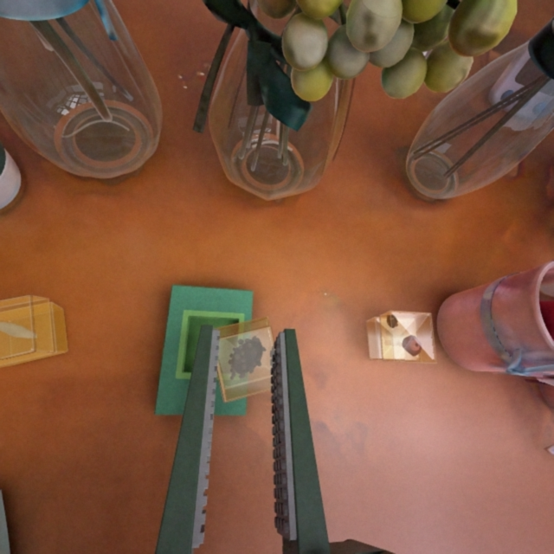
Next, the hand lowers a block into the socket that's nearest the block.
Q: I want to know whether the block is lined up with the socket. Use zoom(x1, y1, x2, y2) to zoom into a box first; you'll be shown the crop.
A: zoom(120, 260, 340, 480)
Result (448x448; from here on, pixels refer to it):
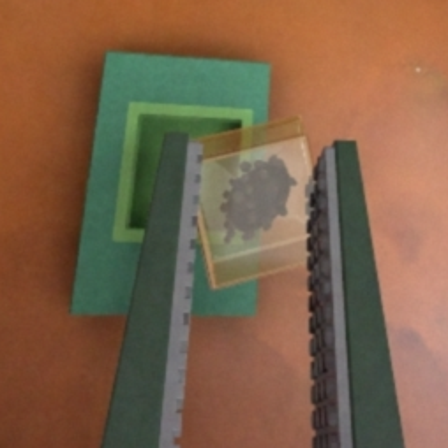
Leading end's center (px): (255,188)
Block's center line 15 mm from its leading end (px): (259,211)
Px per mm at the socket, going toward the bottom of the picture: 3.5
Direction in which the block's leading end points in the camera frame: [-0.16, -0.08, 0.98]

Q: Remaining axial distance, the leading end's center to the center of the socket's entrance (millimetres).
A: Hard to tell from nearly end-on: about 23 to 42 mm. A look from the side would help.
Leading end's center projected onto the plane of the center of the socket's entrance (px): (248,190)

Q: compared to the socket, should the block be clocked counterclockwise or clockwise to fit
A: clockwise

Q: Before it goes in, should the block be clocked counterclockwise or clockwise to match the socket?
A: clockwise

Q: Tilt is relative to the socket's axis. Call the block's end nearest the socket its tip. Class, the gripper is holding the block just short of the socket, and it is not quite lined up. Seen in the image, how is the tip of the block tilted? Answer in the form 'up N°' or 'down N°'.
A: up 20°

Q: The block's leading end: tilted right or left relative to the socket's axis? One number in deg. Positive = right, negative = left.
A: 0

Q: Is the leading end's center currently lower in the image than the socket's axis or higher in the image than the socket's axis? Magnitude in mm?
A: Lower, 5.0 mm

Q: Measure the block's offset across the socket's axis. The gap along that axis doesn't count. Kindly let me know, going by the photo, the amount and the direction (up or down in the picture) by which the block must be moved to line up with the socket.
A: Up, 5.0 mm

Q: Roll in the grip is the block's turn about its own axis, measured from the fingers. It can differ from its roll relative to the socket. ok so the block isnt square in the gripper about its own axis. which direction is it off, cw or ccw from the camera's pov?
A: ccw

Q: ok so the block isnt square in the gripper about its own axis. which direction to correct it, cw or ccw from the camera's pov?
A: cw

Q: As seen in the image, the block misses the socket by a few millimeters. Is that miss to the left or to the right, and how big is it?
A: To the right, 18.0 mm
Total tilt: 20°
